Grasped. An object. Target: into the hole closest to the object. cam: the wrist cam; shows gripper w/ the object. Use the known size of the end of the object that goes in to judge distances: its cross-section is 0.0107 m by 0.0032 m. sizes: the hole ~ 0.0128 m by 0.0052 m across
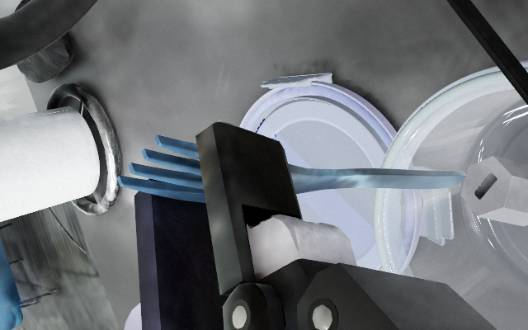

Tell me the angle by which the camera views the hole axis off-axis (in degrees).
39°
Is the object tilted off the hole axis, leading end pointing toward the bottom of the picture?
no
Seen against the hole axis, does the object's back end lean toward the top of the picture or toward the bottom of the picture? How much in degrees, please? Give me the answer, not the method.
down, 5°
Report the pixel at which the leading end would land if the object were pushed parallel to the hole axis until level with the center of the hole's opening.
x=485, y=186
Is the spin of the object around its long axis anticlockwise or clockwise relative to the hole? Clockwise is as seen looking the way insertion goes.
clockwise
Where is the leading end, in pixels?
x=459, y=179
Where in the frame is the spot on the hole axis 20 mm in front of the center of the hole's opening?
x=454, y=178
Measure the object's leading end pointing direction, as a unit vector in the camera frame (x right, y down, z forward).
[0.66, 0.03, 0.75]
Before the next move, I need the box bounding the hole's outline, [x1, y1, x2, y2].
[474, 173, 496, 199]
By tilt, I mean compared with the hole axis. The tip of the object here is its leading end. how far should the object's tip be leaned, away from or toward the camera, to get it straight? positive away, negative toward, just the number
-20°
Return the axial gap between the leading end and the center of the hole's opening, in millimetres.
17 mm
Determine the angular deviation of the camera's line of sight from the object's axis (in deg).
22°
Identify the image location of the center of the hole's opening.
x=485, y=186
